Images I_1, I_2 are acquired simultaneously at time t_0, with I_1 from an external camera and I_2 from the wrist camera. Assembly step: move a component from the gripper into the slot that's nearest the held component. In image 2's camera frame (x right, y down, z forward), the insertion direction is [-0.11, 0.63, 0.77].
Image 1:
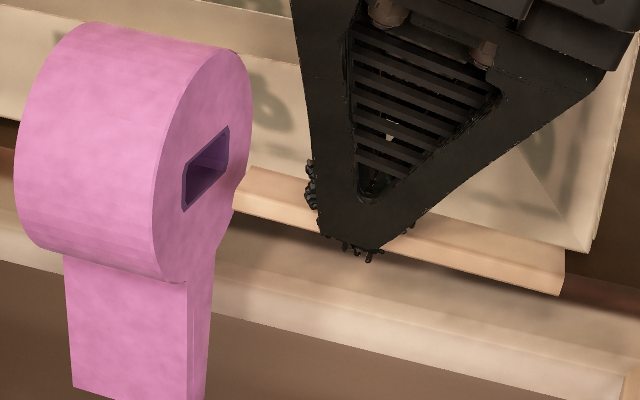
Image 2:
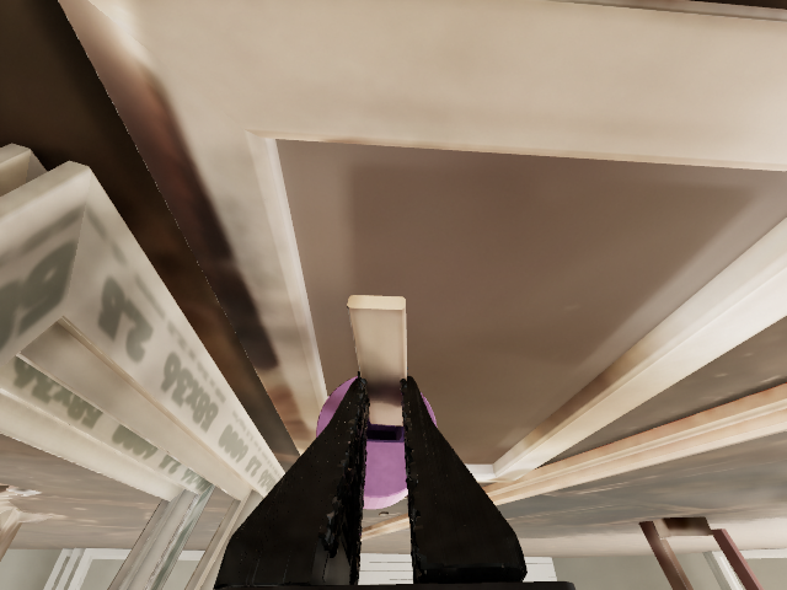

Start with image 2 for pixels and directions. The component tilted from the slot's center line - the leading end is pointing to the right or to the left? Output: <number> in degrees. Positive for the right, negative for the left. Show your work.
Leading end at (388, 419)
50 mm back along its center line: (382, 358)
If it were straight, that would be at (402, 371)
The difference has a component of 23.0 px to the left
At about 2.69 px/mm, that's 23.0 / 2.69 = 8.6 mm
Its tail end leans asin(8.6 / 50) = 10° that way, so its leading end points to the right
Answer: 10
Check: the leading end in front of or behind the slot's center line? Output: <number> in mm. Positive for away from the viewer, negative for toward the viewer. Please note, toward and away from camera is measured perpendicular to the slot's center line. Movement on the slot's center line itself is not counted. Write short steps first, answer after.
Image 2: leading end at (388, 419), slot at (378, 427)
Image 1: leading end at (242, 186), slot at (206, 167)
Let g be the gap along the axis, d the offset away from image 2's camera, and s the offset to the right in image 2
s ≈ 4.0 mm
In image 2 it looks 4.9 mm out along the axis: 0.31 g + 0.95 d - 0.03 s = 4.9
In image 1 it looks 9.7 mm out along the axis: 0.93 g + 0.1 d - 0.35 s = 9.7
Solving: g = 11.8 mm, d = 1.4 mm
Answer: 1.4
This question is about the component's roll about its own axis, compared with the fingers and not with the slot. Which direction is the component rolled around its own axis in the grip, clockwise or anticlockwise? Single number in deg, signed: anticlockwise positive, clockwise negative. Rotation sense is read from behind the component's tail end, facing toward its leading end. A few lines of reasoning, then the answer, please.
Across its leading end, its midline runs from (370, 417) to (407, 420)
Square in the fingers, that would run from (369, 419) to (407, 418)
So it's rolled about 6° clockwise
Answer: -6
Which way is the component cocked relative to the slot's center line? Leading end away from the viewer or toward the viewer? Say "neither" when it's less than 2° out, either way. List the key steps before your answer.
If it were straight, the component would be seen about 20° from end-on
It's seen about 25° from end-on
Its tail end leans 25 - 20 = 5° away from the viewer, so its leading end points toward the viewer
Answer: Toward
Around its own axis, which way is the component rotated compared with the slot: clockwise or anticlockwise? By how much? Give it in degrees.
Clockwise, 5°
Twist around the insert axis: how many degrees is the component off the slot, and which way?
5°, clockwise
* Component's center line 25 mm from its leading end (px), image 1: (339, 212)
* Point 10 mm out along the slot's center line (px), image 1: (242, 176)
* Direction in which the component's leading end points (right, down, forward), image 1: [-0.96, -0.25, 0.09]
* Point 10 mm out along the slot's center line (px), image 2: (379, 421)
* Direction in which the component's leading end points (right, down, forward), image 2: [0.04, 0.71, 0.70]
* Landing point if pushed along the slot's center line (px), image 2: (386, 427)
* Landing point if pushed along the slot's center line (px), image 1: (199, 176)
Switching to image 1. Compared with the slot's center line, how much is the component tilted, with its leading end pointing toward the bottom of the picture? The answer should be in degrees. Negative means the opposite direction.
-1
